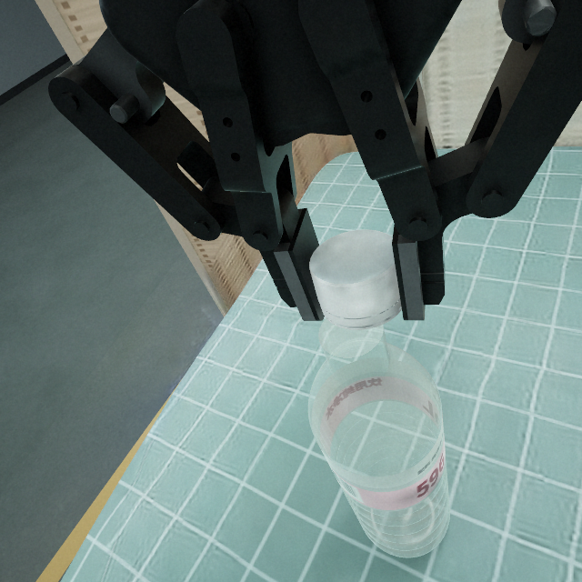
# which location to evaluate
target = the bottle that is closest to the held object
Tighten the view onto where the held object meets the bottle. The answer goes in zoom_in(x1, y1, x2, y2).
zoom_in(260, 230, 440, 410)
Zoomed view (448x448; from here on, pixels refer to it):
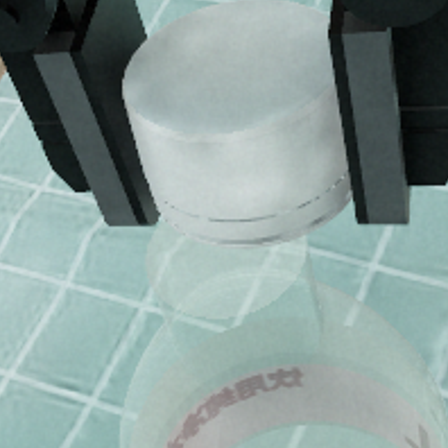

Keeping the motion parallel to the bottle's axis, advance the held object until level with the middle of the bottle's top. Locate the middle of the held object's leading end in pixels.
[274, 249]

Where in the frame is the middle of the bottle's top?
[224, 250]

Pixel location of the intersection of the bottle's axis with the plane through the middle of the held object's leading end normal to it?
[202, 176]

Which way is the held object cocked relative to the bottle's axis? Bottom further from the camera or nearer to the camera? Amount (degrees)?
Nearer, 6°

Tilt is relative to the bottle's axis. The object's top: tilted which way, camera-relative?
Away from the camera.

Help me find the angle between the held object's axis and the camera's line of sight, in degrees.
49°

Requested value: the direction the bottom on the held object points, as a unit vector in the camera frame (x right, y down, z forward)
[0.26, 0.75, 0.61]

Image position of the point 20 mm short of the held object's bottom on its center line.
[232, 65]

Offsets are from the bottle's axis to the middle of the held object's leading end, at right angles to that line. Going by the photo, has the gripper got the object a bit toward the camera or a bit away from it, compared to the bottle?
A bit toward the camera, 2.3 mm.

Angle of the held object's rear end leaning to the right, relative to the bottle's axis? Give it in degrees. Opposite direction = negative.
1

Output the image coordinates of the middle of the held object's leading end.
[256, 173]
